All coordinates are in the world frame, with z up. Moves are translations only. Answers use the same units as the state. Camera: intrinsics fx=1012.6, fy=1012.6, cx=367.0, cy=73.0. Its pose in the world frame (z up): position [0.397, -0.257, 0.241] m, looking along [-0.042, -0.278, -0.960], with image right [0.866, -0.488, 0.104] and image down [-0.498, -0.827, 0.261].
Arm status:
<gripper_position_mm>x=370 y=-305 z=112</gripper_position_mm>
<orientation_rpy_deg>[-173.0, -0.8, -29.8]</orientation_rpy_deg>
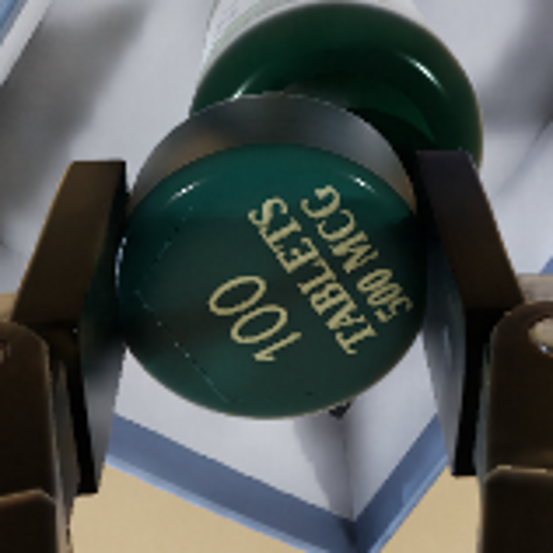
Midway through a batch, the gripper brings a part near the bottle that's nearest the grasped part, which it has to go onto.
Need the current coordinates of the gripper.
x=370 y=-305 z=112
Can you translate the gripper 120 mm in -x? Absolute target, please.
x=250 y=-305 z=112
